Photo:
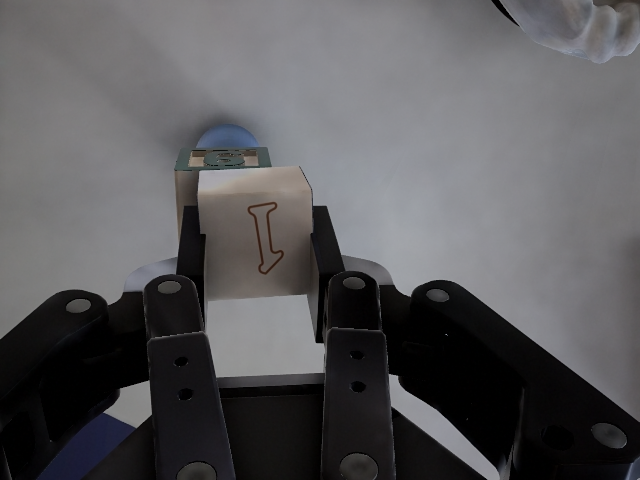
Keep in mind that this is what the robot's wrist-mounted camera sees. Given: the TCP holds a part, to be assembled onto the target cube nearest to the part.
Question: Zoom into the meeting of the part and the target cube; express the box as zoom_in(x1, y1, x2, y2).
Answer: zoom_in(90, 110, 380, 400)
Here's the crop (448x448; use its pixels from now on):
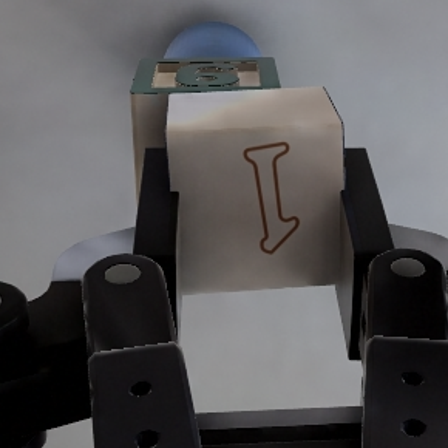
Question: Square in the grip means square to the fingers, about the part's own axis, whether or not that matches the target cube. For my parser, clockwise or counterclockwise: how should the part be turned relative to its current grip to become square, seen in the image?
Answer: clockwise
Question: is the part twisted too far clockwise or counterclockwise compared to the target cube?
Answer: counterclockwise
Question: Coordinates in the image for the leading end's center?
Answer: [250, 162]
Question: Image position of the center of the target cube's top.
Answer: [208, 164]
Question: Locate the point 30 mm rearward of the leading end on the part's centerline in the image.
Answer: [256, 212]
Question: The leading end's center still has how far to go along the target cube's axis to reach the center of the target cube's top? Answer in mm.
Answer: 2.0 mm
